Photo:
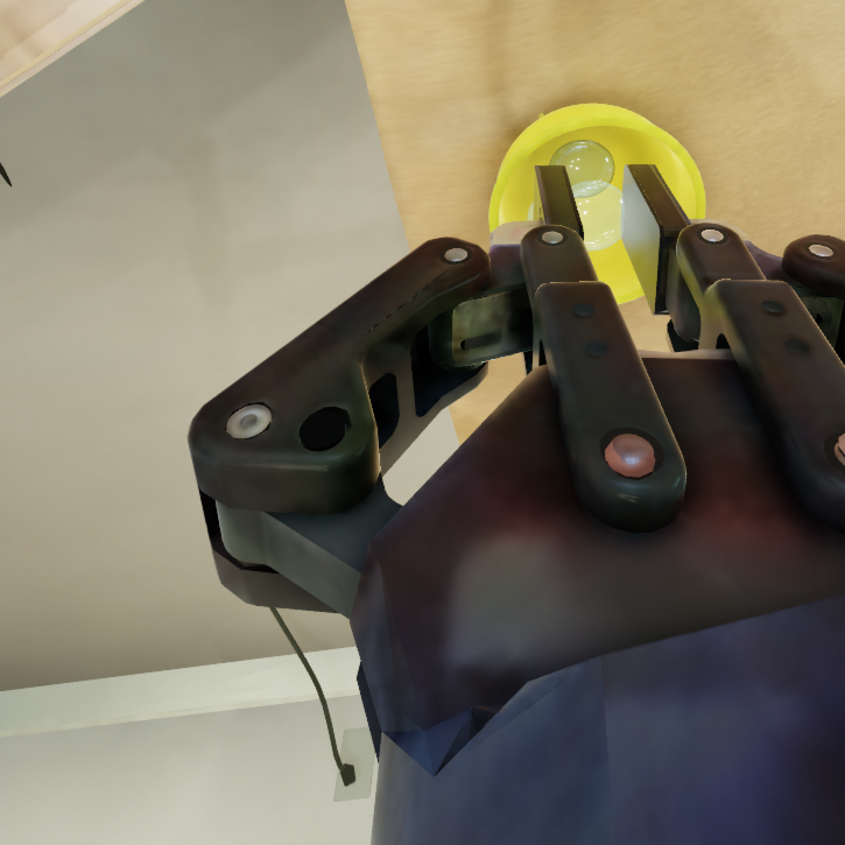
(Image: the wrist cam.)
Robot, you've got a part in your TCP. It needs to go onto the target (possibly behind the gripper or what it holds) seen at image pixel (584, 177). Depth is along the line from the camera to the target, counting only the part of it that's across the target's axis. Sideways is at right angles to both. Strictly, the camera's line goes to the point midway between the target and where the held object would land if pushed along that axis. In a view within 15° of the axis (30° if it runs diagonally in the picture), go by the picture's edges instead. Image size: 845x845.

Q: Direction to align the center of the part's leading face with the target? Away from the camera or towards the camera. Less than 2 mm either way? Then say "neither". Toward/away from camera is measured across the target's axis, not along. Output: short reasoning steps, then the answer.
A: Leading end at [589, 211], target at [584, 177]
Gap along the axis ≈ 25.6 mm
Pushed straight on, it lands at [576, 171]
Its miss has a component of 8.2 px towards the camera
Scale that way ≈ 2.97 px/mm
Offset = 8.2 / 2.97 = 2.8 mm
=> away
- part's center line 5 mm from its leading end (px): [593, 220]
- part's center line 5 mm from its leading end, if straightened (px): [592, 220]
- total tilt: 0 degrees
